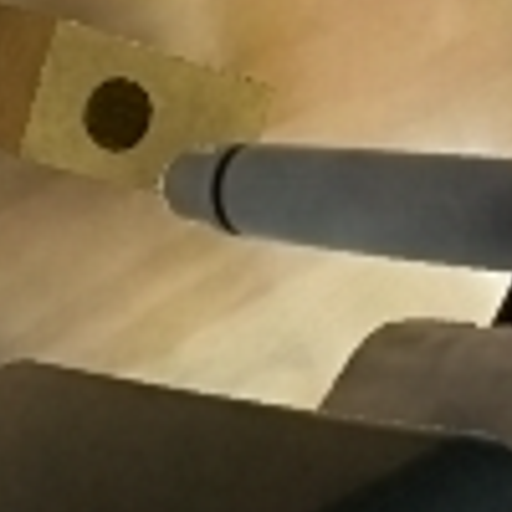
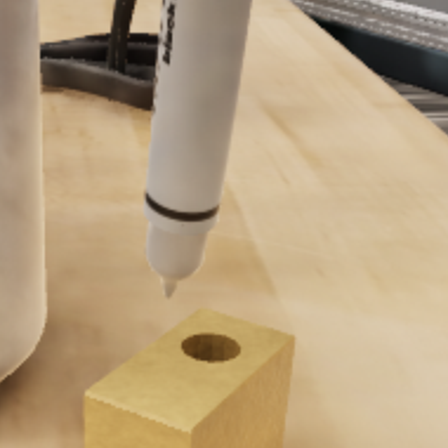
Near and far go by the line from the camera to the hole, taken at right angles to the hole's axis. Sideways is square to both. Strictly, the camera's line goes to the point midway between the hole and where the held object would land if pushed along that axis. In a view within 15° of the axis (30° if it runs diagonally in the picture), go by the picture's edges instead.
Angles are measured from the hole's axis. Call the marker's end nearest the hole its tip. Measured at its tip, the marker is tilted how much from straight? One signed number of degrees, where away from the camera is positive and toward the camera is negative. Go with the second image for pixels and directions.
+13°
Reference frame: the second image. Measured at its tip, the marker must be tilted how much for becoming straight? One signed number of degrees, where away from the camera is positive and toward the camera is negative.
-13°
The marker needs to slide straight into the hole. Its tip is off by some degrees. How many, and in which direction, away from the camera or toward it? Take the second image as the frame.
13 degrees, away from the camera.
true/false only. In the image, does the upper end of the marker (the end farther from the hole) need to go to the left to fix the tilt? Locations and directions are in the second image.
true
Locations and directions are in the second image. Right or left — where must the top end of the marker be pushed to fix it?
It must be pushed to the left.
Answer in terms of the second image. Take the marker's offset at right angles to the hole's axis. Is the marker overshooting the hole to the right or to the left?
left
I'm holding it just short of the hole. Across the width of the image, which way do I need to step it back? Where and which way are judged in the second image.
To the right.
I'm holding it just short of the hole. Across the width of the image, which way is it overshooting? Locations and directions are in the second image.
To the left.
